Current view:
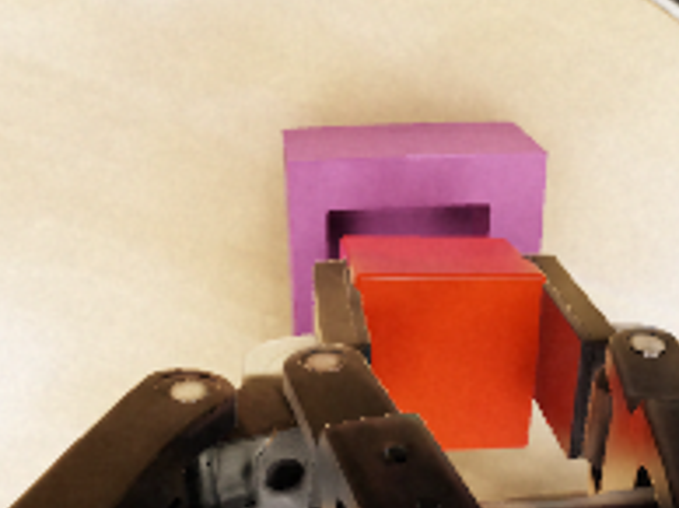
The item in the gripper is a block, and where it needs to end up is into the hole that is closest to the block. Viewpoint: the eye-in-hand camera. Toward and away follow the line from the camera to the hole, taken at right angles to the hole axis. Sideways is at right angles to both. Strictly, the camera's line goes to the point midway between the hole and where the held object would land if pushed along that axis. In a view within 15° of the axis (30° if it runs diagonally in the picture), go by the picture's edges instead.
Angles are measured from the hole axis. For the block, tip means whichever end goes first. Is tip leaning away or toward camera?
away

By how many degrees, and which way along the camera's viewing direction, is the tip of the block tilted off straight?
7.5° away from the camera

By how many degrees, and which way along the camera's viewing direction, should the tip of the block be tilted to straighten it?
7.5° toward the camera

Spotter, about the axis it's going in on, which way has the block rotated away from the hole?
Clockwise

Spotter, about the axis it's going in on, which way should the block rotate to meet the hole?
Counterclockwise

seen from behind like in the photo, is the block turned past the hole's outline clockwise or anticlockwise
clockwise

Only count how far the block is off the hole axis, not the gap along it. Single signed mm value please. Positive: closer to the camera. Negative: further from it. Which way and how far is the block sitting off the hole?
-2

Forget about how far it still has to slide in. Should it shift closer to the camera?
Yes

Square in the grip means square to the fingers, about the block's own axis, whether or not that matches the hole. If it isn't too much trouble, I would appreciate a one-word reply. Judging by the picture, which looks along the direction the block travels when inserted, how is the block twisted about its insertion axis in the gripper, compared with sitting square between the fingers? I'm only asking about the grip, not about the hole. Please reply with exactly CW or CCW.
CW

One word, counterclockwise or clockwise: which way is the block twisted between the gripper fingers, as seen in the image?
clockwise
